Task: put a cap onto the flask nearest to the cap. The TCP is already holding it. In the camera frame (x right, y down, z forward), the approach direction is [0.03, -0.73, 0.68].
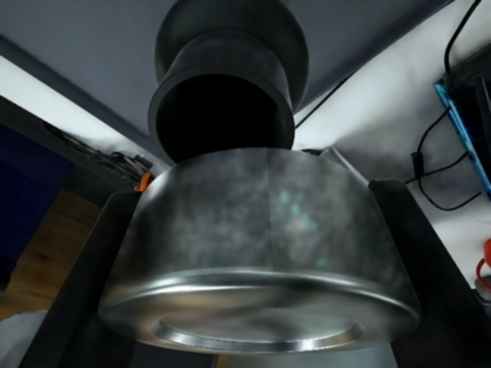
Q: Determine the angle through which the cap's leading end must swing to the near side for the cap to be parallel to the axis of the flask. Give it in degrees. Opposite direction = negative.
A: -1
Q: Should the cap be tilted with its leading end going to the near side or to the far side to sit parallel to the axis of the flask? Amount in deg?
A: Far side, 1°
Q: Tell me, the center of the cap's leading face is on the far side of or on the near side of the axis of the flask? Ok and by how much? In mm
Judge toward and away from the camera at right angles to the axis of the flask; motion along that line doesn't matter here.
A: Far side, 2.7 mm
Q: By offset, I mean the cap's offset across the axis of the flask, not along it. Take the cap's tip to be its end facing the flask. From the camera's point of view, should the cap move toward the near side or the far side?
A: Toward the near side.
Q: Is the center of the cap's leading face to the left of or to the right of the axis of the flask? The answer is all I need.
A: Right
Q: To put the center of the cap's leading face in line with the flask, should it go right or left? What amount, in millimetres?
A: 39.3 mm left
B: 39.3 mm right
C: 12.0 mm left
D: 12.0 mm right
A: C
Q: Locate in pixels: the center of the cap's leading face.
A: (255, 233)
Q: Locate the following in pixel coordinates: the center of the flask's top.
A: (221, 138)
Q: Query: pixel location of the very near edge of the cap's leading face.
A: (275, 145)
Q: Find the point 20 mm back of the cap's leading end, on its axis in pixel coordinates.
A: (256, 321)
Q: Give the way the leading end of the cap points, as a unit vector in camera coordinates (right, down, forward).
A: [0.02, -0.75, 0.66]
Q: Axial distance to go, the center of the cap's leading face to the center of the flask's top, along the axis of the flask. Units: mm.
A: 34.4 mm
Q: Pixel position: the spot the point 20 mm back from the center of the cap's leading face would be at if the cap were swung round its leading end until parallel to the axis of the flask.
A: (255, 320)
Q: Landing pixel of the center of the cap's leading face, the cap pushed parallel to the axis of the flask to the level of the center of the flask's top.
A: (256, 148)
